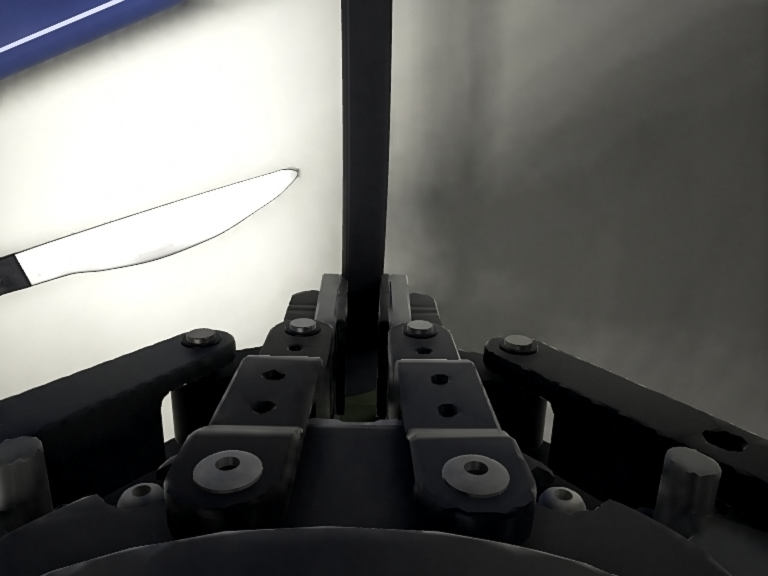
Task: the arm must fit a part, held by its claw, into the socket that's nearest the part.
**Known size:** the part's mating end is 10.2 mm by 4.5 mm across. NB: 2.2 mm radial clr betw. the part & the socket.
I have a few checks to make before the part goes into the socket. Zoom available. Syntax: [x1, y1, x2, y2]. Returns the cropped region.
[300, 300, 450, 450]
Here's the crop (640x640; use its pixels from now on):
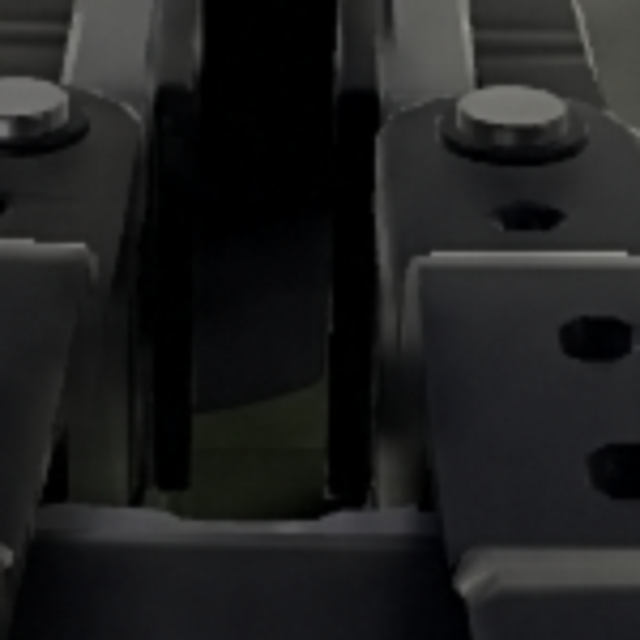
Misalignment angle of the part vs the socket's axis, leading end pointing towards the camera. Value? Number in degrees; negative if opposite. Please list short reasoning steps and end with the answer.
If it were straight, the part would be seen about 60° from end-on
It's seen about 59° from end-on
Its back end leans 60 - 59 = 1° nearer to the camera, so its leading end points further from the camera
=> -1
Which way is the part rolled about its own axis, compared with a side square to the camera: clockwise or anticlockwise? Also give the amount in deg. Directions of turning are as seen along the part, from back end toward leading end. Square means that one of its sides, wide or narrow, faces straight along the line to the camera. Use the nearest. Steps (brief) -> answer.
Across its leading end, its midline runs from (176, 418) to (316, 385)
Square to the camera, that would run from (169, 401) to (324, 402)
So it's rolled about 25° anticlockwise
=> 25° anticlockwise
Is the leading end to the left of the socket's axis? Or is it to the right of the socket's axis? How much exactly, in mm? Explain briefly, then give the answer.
Leading end at (247, 401), socket at (279, 485)
Gap along the axis ≈ 1.6 mm
Pushed straight in, it lands at (246, 424)
Its miss has a component of 33.7 px to the left
Scale that way ≈ 15.82 px/mm
Offset = 33.7 / 15.82 = 2.1 mm
=> 2.1 mm left
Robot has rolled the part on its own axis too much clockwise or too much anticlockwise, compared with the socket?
anticlockwise
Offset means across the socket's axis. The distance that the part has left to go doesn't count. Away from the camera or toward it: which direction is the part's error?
Away from the camera.
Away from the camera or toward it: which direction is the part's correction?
Toward the camera.
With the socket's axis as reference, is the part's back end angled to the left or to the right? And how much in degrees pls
0°
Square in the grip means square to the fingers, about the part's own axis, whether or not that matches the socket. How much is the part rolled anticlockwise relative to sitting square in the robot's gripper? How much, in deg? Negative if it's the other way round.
+26
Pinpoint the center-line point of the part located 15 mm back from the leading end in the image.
(250, 192)
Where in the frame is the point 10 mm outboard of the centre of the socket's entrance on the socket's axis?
(282, 342)
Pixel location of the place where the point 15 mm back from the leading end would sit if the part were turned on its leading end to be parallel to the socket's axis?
(250, 191)
